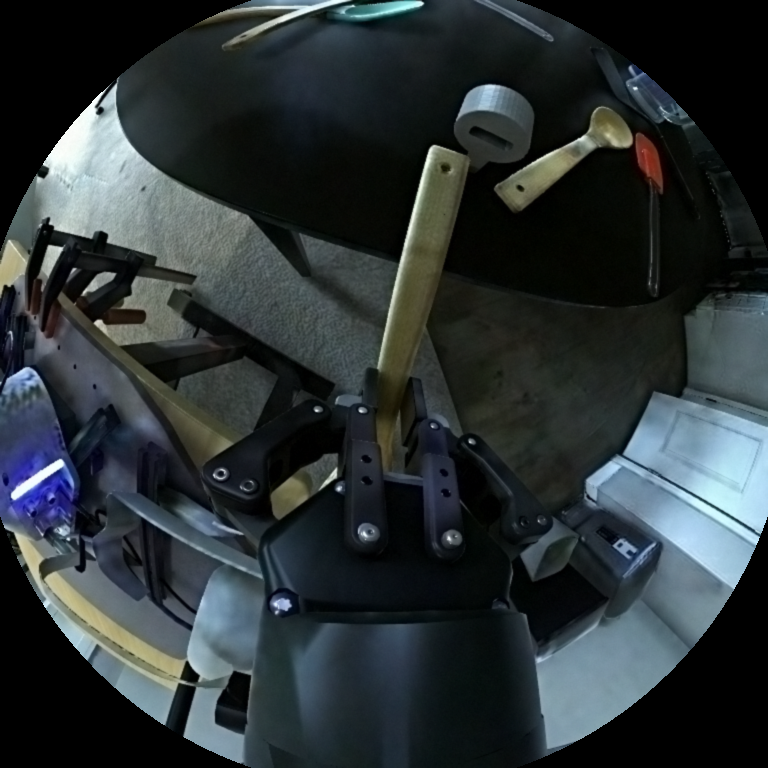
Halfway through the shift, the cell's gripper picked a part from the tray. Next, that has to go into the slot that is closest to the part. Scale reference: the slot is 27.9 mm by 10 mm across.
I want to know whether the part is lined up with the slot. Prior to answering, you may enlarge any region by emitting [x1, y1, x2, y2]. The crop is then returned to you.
[350, 100, 570, 320]
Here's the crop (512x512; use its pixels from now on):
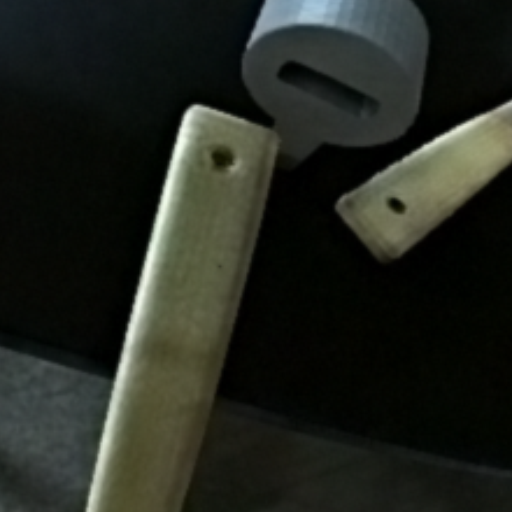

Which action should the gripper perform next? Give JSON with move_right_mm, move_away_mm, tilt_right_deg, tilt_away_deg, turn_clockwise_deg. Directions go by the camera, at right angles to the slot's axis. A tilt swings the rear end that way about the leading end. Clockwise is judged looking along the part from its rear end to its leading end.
{"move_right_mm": 21.3, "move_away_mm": -11.4, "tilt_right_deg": -3, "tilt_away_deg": -6, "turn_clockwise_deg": 0}

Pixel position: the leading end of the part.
(233, 120)

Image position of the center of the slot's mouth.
(329, 89)

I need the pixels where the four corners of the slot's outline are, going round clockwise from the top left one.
(286, 56), (384, 103), (368, 122), (274, 78)

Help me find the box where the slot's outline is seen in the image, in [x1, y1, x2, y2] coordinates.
[274, 56, 384, 122]

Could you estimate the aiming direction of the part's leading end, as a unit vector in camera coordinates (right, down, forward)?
[0.25, -0.94, -0.24]

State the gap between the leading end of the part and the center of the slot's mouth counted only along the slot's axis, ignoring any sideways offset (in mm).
14 mm

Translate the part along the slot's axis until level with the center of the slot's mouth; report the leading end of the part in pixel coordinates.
(244, 89)

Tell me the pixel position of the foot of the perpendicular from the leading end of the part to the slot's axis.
(320, 122)

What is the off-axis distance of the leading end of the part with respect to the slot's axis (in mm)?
24 mm
